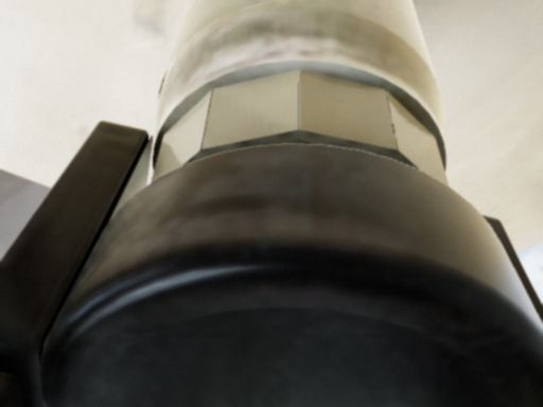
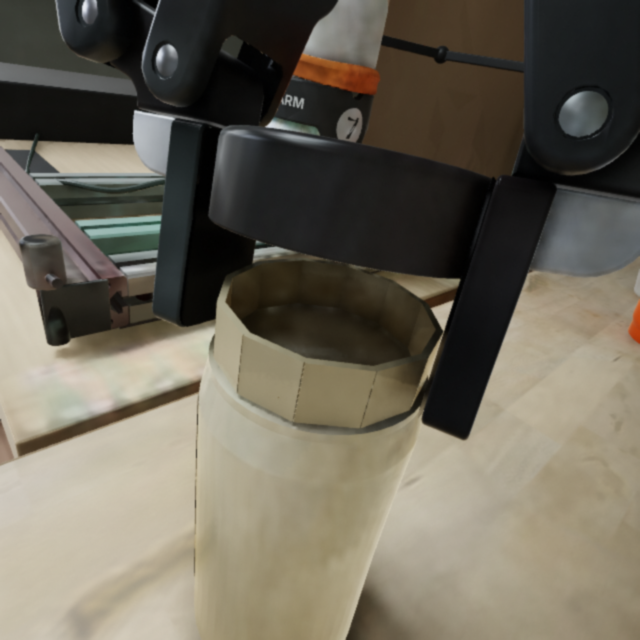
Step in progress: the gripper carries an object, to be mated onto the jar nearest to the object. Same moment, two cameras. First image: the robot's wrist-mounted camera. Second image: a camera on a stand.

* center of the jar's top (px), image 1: x=295, y=248
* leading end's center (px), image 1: x=294, y=314
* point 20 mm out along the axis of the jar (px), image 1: x=295, y=394
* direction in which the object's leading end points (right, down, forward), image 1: [0.05, -0.59, 0.80]
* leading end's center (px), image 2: x=343, y=244
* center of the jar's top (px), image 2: x=331, y=302
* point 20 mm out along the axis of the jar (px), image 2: x=352, y=199
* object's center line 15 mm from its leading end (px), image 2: x=363, y=159
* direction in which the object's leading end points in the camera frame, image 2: [-0.21, 0.94, 0.28]
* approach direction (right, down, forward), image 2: [-0.17, 0.86, 0.49]
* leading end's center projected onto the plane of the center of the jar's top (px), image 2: x=332, y=298
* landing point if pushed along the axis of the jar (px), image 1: x=294, y=239

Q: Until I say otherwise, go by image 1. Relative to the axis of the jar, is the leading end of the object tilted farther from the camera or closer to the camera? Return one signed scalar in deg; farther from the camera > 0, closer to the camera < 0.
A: 12.9

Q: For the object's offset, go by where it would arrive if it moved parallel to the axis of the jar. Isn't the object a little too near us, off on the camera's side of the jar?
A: Yes

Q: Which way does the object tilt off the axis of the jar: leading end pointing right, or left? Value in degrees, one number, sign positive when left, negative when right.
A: -0.2

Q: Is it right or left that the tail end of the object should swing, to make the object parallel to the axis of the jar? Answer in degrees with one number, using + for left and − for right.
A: -0.2
